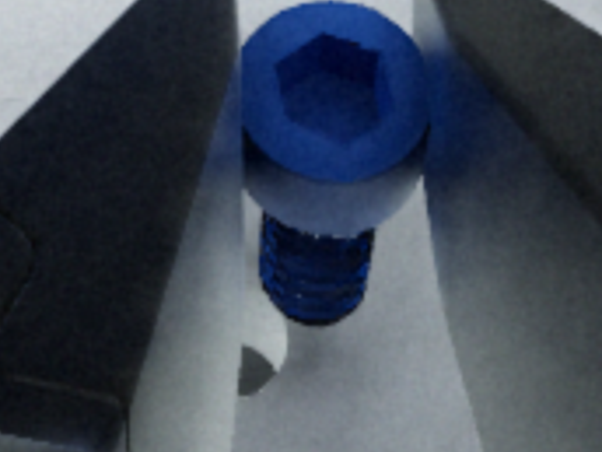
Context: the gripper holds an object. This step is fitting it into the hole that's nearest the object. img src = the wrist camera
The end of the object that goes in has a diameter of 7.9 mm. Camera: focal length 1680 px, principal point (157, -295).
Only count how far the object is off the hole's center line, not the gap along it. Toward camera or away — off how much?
2.1 mm away from the camera.
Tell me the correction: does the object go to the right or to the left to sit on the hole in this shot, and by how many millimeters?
To the left, 6.3 millimeters
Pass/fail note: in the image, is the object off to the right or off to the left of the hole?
Off to the right
